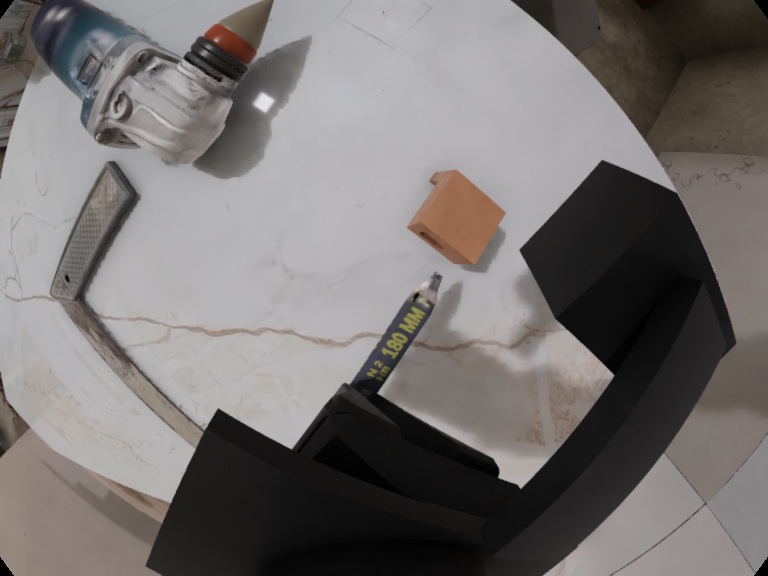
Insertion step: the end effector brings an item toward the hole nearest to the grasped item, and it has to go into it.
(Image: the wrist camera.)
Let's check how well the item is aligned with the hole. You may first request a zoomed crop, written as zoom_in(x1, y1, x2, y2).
zoom_in(370, 180, 560, 370)
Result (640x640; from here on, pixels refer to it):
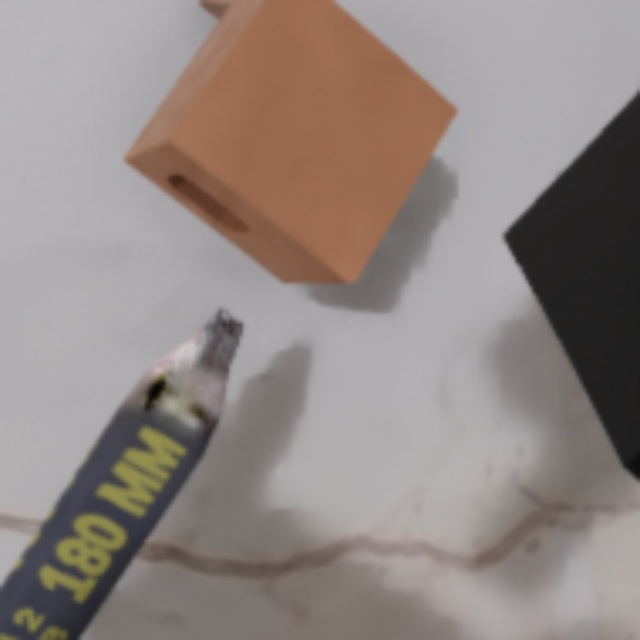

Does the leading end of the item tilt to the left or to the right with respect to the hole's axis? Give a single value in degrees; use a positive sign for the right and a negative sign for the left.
-1

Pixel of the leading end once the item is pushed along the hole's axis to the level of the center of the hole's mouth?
(285, 235)

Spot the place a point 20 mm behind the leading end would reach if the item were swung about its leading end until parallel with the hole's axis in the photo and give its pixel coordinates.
(153, 436)

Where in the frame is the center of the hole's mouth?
(207, 203)

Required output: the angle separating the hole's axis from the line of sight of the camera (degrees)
75 degrees

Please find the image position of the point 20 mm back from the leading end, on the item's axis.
(154, 437)

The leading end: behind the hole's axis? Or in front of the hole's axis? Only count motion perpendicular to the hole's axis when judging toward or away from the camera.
in front

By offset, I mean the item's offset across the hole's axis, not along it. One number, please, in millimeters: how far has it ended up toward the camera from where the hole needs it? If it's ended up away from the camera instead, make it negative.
+9 mm

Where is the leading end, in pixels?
(232, 316)

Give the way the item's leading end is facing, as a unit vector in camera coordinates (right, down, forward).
[0.55, -0.84, 0.02]
